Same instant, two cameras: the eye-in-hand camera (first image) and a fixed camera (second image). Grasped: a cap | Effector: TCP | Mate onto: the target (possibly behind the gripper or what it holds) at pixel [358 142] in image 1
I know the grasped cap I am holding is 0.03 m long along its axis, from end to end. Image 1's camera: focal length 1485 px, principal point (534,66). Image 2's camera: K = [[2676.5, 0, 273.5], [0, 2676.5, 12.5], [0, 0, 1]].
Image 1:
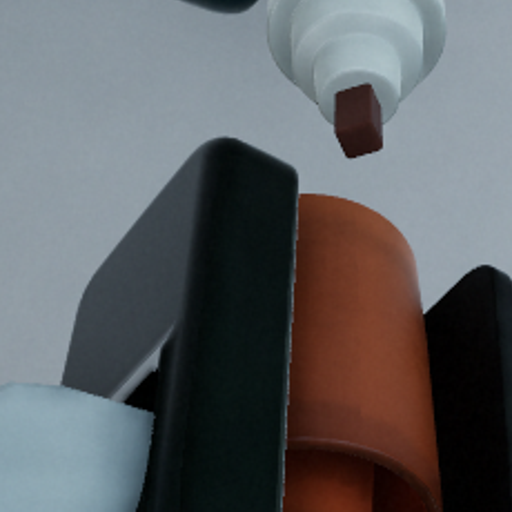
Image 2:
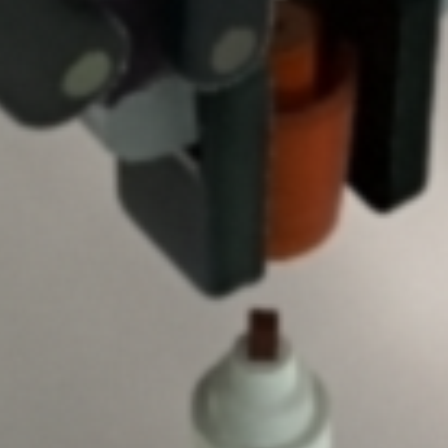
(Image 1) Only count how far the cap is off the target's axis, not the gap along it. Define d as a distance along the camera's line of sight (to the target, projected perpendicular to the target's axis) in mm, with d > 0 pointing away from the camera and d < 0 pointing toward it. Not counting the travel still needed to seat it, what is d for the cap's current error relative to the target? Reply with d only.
1.8
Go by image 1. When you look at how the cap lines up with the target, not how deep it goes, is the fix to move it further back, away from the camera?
No
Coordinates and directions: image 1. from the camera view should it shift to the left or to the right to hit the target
to the right
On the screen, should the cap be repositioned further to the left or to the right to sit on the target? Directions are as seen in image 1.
It should be repositioned further to the right.
